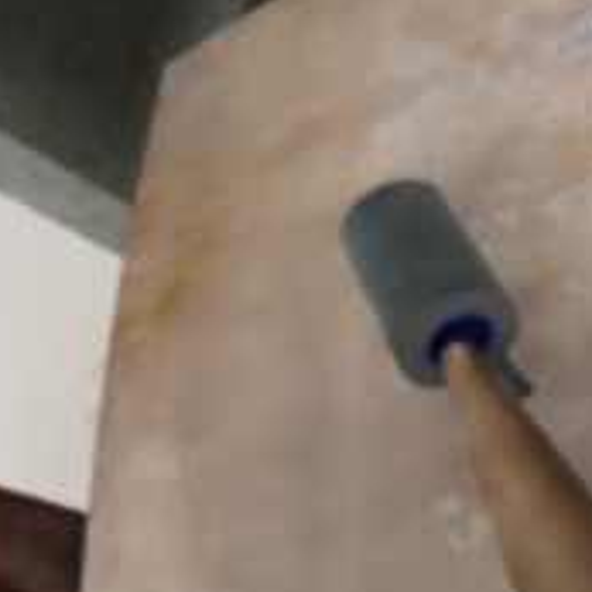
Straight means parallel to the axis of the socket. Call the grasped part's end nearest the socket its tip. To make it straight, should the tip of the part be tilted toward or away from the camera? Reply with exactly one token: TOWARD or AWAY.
TOWARD
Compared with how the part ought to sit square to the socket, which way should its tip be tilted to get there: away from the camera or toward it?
Toward it
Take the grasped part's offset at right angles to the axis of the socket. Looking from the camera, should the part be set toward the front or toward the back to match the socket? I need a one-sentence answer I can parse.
It should be set toward the back.
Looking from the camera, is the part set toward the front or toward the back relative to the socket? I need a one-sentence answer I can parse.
It is set toward the front.
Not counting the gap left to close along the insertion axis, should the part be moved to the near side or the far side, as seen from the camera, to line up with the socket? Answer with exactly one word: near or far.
far
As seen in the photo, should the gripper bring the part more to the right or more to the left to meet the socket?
It should bring it more to the right.
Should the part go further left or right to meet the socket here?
right
